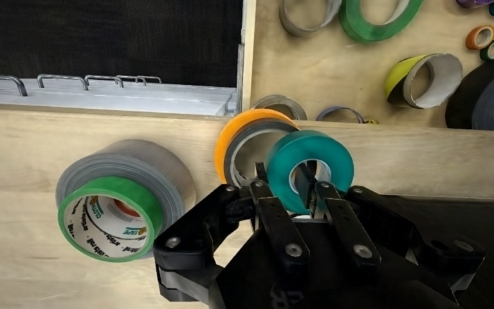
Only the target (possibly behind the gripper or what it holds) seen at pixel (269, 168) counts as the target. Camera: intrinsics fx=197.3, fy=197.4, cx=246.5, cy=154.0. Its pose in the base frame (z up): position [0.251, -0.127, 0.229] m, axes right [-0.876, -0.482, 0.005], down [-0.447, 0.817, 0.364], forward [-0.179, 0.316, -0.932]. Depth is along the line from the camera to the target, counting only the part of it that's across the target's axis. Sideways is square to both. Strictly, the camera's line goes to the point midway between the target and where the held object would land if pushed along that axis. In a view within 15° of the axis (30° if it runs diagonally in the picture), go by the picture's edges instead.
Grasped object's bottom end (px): [303, 168]
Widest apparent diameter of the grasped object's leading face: 81 px
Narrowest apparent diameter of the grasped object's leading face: 70 px
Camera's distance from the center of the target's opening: 20.1 cm
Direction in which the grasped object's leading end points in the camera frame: [-0.01, -0.36, 0.93]
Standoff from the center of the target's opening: 15.9 mm
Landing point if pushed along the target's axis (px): [298, 161]
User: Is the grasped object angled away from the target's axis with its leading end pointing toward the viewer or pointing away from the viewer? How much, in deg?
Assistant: 0 degrees
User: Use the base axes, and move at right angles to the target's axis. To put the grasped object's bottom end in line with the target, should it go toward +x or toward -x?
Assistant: +x
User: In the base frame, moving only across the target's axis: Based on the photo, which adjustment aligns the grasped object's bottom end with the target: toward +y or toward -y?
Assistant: +y
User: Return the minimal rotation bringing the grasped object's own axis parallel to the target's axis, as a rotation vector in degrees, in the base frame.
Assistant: [-1, 0, 0]
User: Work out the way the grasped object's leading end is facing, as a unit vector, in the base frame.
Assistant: [0.00, 0.01, -1.00]
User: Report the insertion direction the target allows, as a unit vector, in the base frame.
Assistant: [0.00, 0.00, -1.00]
